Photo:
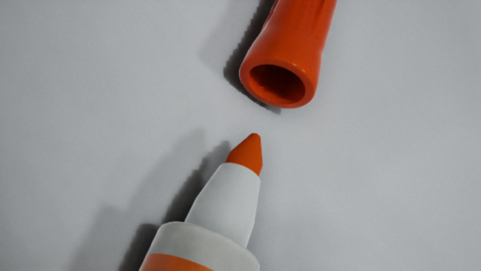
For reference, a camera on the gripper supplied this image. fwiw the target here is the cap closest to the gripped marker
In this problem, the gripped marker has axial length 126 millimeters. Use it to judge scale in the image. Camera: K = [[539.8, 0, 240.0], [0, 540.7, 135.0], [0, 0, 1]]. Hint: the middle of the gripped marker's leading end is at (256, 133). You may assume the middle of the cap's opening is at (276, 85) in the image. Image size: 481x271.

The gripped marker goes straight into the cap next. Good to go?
Yes. It's lined up and straight, so guide it straight in.
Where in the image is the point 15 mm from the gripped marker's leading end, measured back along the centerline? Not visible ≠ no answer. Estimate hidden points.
(225, 209)
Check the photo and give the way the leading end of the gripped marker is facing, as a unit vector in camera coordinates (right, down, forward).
[0.34, -0.80, 0.50]
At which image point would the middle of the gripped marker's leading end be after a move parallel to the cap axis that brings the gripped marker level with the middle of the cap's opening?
(276, 79)
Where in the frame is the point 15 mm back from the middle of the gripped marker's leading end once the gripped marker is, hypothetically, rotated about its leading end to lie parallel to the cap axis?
(228, 210)
